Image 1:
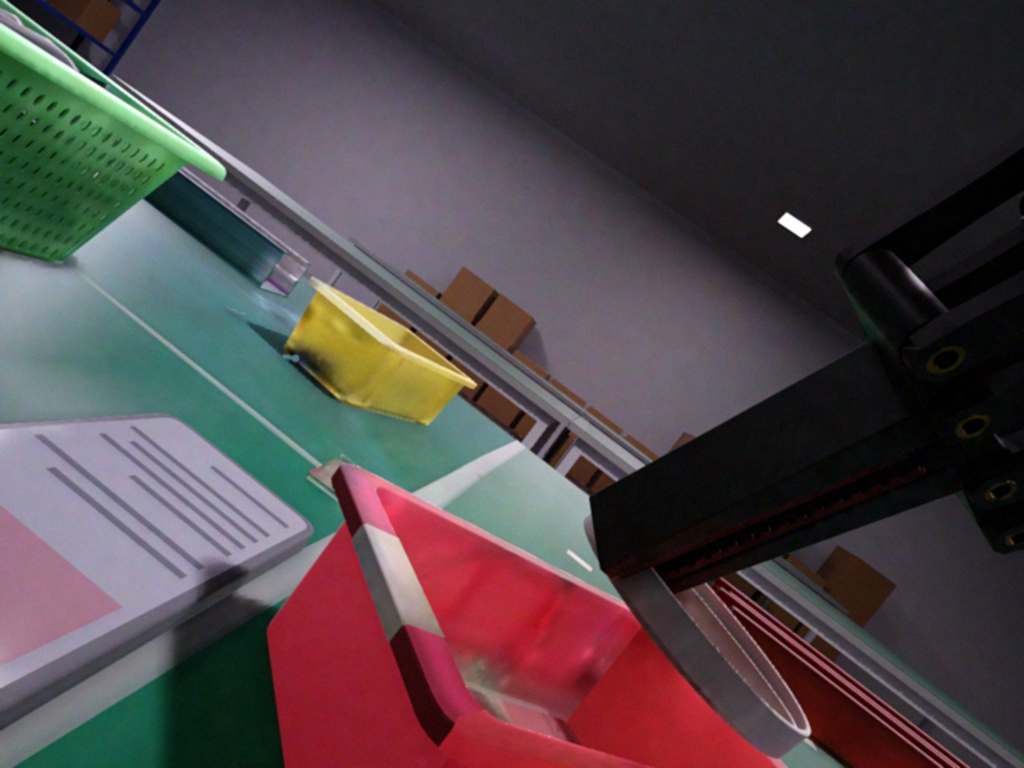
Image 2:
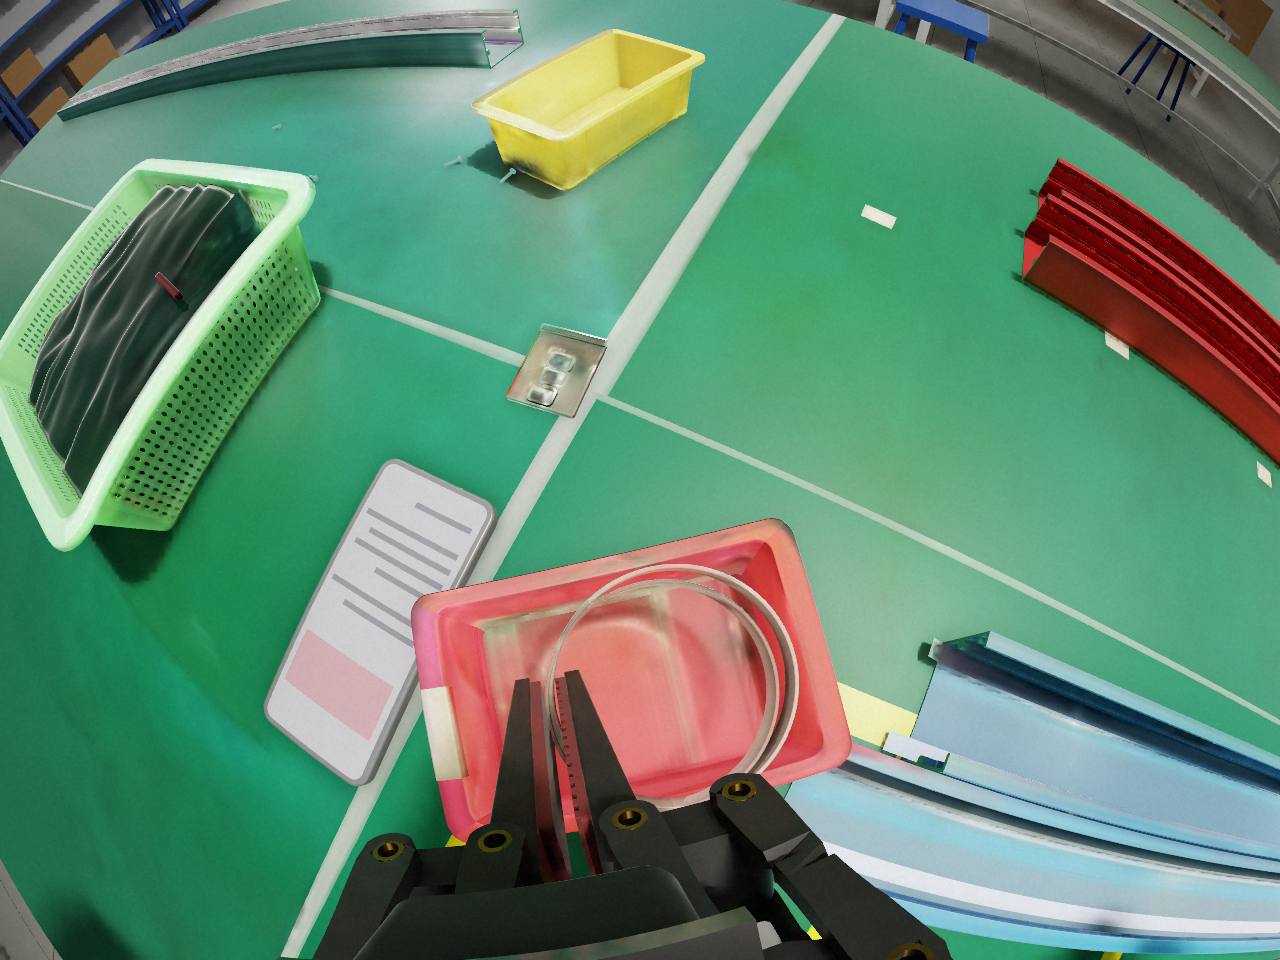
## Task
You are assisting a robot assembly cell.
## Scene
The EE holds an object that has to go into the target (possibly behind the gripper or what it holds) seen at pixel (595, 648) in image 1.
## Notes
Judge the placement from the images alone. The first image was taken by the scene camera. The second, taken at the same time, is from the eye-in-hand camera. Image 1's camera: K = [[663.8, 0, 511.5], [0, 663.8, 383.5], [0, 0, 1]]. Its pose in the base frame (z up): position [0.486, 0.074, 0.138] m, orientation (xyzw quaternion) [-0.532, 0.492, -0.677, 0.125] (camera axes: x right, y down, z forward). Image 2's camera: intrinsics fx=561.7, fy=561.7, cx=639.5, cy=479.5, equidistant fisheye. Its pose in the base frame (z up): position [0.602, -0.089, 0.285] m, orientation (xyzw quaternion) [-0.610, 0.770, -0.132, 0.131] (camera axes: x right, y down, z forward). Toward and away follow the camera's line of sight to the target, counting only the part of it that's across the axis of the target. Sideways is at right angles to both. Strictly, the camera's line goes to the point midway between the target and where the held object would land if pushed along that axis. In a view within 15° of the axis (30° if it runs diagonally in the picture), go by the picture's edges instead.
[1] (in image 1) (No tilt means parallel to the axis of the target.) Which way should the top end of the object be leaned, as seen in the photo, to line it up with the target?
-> Left
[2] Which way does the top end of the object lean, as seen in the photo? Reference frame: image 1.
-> Right
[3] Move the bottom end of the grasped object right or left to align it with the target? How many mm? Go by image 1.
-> 12.1 mm left
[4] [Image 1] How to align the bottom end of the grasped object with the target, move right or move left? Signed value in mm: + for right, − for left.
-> -12.1
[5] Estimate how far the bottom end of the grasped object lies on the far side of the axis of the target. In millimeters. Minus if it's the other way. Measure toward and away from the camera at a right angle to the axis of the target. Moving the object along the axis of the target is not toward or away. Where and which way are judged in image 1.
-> +8.5
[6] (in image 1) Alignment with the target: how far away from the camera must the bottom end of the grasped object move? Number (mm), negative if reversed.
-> -8.5
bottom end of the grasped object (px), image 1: [669, 629]
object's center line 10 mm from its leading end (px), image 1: [696, 606]
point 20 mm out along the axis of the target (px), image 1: [639, 591]
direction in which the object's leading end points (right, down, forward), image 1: [-0.74, 0.67, 0.10]
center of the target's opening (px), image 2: [622, 687]
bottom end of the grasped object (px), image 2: [664, 691]
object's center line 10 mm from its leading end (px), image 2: [669, 695]
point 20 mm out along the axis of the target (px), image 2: [617, 687]
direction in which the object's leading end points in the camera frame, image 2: [-0.12, 0.26, 0.96]
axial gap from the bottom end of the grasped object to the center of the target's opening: 15.7 mm
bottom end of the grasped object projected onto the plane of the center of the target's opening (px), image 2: [664, 691]
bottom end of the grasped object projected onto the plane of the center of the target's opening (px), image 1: [635, 673]
